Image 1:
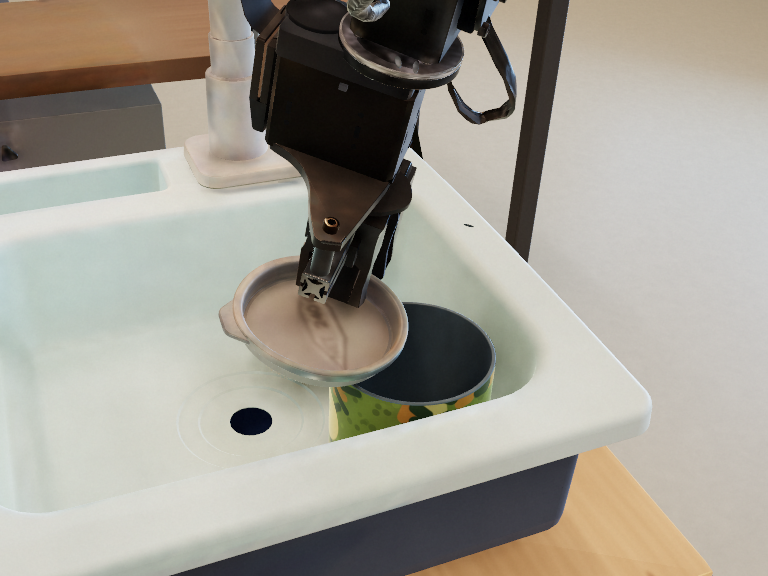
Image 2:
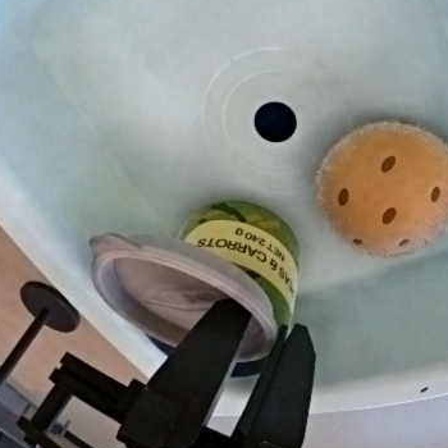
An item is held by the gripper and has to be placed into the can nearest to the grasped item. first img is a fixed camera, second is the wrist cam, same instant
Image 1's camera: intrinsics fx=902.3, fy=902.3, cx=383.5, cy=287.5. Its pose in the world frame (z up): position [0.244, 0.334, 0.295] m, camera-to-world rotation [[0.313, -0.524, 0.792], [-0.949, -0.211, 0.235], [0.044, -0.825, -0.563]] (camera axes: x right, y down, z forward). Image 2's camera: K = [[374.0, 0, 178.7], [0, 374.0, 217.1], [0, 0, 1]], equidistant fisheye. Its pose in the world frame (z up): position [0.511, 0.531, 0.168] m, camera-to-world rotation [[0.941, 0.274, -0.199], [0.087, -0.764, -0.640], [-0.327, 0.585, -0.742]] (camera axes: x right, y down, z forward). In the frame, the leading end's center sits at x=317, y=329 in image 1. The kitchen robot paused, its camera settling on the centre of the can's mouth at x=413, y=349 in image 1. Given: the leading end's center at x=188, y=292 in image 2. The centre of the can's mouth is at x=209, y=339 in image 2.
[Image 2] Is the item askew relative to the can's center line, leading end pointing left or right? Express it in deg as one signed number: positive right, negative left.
+2
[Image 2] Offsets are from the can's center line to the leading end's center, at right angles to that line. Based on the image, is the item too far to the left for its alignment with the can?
Yes
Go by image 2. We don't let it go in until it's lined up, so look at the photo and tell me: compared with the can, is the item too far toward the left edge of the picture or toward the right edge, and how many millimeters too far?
Toward the left edge, 13.4 mm
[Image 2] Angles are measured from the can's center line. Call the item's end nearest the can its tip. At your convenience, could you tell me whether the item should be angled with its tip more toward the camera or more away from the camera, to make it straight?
Away
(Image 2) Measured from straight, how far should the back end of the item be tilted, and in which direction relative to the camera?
13°, toward the camera
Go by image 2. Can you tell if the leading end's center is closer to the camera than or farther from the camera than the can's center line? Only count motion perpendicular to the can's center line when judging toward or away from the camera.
Closer
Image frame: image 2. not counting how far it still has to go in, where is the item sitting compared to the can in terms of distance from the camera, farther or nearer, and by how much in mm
nearer, 33.7 mm
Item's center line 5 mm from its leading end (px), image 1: x=320, y=319
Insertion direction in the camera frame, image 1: [-0.04, 0.83, 0.56]
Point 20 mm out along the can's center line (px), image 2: x=195, y=379
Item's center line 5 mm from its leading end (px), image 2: x=183, y=305
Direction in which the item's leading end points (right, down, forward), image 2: [0.38, -0.72, 0.58]
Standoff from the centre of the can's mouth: 7.3 mm
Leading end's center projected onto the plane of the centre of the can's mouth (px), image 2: x=195, y=277
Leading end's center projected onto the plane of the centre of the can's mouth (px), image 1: x=317, y=344
